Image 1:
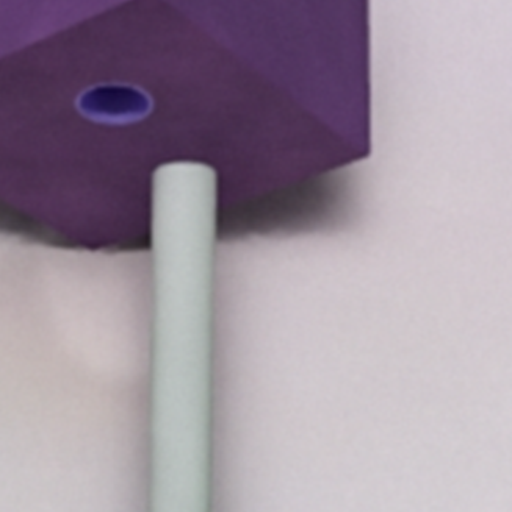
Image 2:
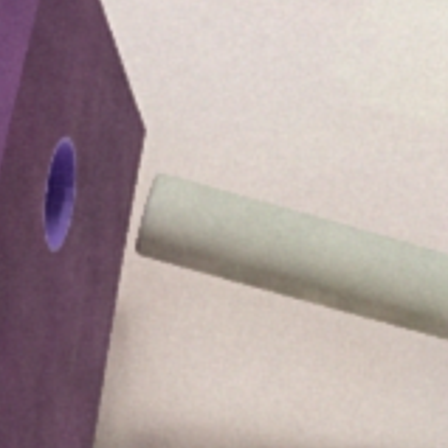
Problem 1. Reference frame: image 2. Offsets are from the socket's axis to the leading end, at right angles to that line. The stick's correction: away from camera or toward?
Toward the camera.
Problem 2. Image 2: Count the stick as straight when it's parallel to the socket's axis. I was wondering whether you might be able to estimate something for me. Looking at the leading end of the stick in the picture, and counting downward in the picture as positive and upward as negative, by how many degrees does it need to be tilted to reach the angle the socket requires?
+9°
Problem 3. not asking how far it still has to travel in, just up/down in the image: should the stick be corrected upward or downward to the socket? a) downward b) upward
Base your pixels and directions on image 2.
b
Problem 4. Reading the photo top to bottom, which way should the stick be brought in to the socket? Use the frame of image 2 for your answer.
Toward the top
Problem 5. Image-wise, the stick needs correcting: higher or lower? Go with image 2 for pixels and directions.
Higher
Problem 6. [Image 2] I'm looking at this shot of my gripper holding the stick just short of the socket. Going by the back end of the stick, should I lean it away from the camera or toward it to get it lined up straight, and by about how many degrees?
Toward the camera, 7°
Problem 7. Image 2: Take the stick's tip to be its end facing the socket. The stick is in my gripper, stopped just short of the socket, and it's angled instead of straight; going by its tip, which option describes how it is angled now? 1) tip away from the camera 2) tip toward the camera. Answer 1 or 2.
2
